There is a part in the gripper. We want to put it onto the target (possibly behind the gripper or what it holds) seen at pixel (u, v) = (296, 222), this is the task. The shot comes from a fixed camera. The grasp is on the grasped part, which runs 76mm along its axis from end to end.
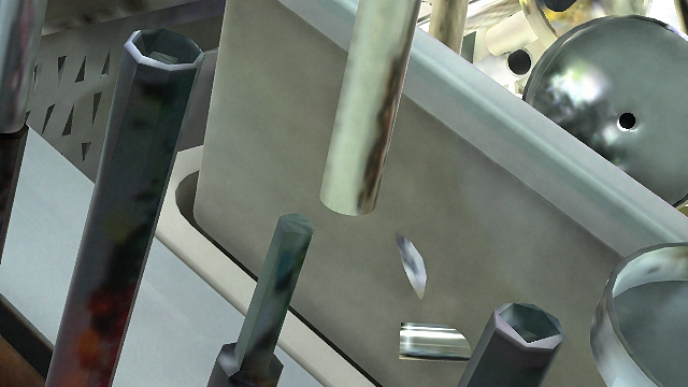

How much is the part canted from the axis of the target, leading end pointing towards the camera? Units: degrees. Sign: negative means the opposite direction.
1
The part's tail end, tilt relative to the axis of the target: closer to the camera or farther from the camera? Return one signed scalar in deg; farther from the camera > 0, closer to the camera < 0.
1
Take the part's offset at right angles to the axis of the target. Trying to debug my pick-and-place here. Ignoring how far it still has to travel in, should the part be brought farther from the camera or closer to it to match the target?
Farther
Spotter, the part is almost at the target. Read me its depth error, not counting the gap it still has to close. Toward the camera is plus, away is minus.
+2.2 mm
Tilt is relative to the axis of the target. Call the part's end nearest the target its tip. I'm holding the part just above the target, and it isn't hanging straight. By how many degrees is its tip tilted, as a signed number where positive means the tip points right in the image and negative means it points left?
5°
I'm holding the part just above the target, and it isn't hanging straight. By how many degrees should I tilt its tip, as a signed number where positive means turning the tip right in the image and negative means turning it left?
-5°
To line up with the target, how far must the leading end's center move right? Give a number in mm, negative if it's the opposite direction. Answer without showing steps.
-9.2
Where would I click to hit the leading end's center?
(348, 199)
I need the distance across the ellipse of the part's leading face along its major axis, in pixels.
58 px
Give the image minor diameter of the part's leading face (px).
29 px
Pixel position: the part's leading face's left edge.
(319, 193)
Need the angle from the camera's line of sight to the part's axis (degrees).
59 deg
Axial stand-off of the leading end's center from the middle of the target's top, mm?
10.7 mm
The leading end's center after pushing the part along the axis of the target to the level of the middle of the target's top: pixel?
(335, 239)
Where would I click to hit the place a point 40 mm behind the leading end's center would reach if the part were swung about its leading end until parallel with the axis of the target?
(397, 40)
